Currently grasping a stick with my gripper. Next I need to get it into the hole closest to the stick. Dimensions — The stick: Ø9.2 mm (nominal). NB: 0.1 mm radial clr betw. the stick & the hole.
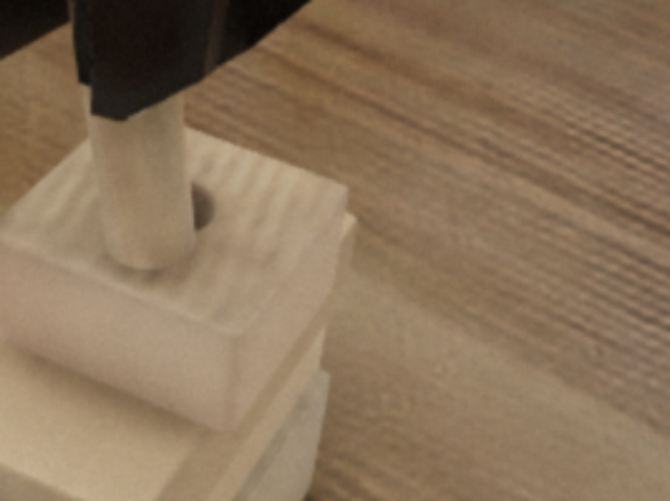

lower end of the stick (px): [151, 244]
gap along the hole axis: 1.2 mm
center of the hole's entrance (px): [171, 203]

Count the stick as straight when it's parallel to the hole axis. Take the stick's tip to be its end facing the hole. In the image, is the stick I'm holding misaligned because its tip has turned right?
Yes
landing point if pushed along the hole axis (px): [151, 253]
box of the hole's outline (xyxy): [128, 177, 215, 231]

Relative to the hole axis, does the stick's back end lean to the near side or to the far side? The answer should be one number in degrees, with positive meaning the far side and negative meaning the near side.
3

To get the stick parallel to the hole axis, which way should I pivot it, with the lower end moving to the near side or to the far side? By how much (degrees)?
far side, 3°

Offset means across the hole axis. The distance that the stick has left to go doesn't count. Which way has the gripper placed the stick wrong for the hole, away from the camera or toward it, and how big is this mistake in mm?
Toward the camera, 8.6 mm.

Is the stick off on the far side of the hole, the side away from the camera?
No
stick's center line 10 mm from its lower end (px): [141, 164]

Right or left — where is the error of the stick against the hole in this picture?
Left
